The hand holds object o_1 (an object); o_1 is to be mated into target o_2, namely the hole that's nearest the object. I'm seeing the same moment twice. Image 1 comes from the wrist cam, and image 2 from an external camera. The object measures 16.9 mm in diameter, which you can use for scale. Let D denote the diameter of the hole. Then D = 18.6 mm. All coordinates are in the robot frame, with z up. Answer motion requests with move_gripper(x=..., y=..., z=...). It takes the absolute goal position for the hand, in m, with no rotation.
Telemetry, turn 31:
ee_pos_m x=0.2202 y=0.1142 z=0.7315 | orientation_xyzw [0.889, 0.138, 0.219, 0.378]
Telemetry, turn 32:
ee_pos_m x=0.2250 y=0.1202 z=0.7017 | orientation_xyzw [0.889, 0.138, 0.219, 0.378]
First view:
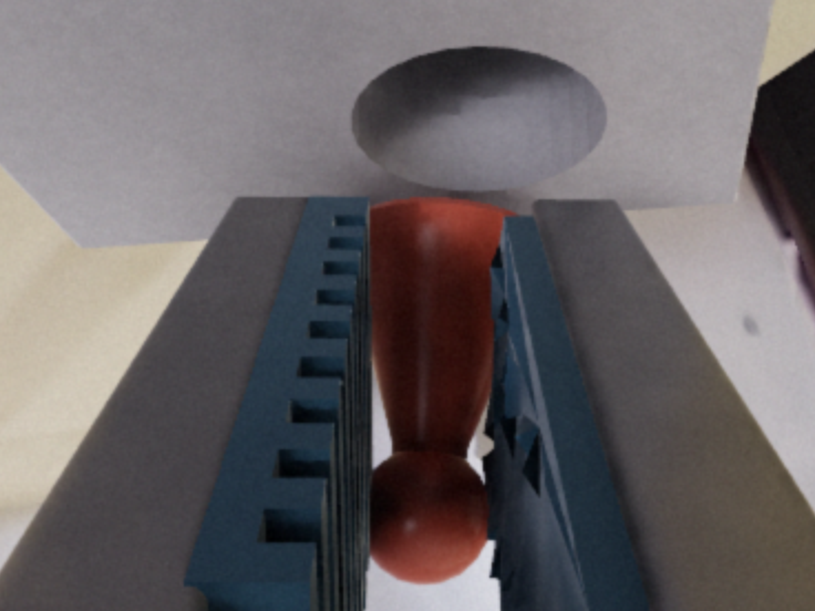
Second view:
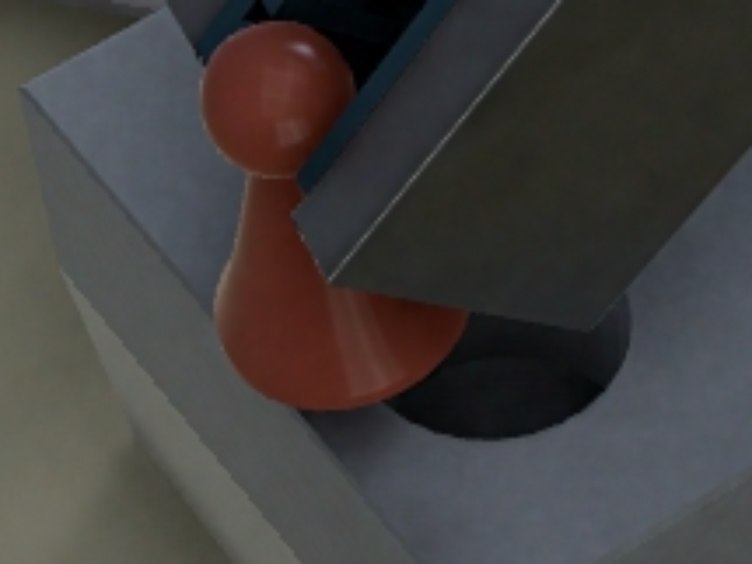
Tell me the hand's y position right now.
0.1202

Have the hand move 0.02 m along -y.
move_gripper(x=0.2250, y=0.1002, z=0.7017)

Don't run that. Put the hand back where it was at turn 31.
move_gripper(x=0.2202, y=0.1142, z=0.7315)
